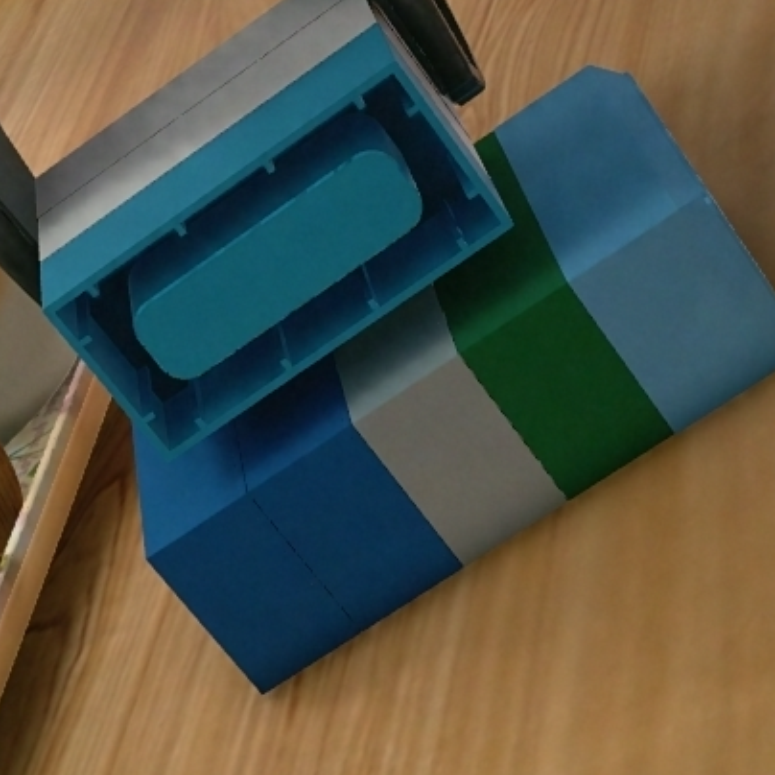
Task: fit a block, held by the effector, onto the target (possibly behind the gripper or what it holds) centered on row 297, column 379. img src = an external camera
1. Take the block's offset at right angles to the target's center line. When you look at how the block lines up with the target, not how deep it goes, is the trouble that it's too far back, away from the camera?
Yes
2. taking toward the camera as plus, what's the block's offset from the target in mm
-4.4 mm
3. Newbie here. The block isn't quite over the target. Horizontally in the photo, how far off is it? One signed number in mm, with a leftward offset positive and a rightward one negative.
+5.7 mm
